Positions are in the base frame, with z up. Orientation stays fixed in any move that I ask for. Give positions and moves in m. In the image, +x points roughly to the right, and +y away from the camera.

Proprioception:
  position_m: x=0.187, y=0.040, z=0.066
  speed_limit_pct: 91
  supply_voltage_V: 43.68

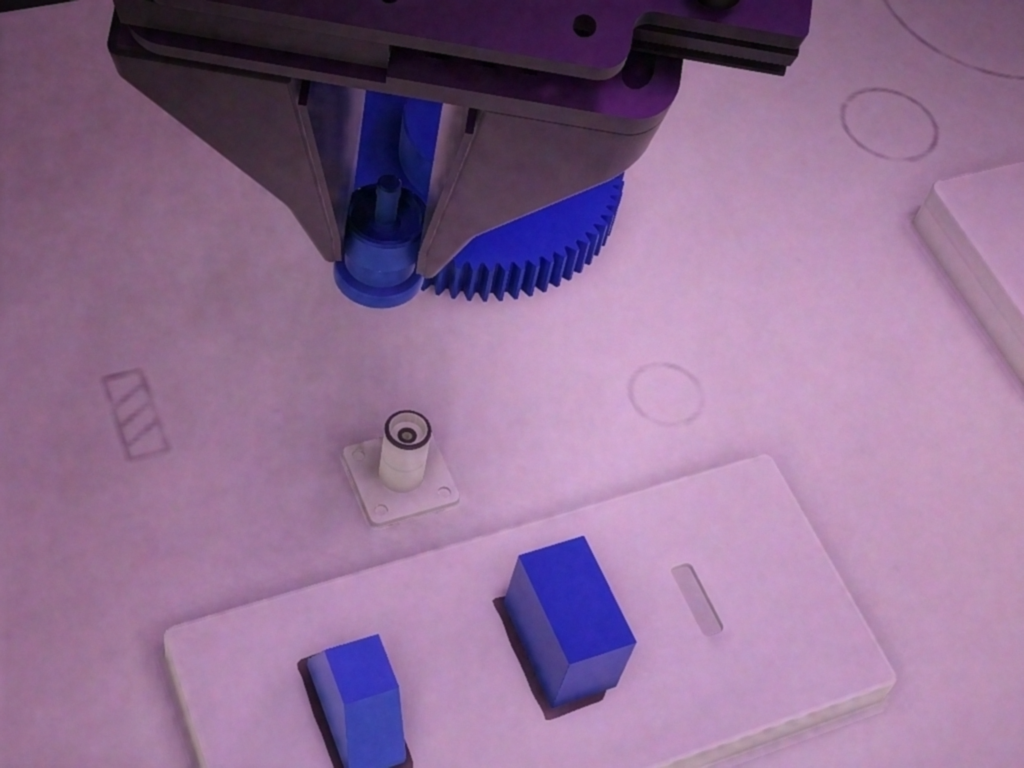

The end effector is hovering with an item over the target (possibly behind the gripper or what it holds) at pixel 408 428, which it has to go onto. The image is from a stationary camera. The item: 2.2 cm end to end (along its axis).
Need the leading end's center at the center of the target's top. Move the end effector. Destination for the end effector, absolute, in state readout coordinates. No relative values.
x=0.195, y=0.032, z=0.033

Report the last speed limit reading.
91%
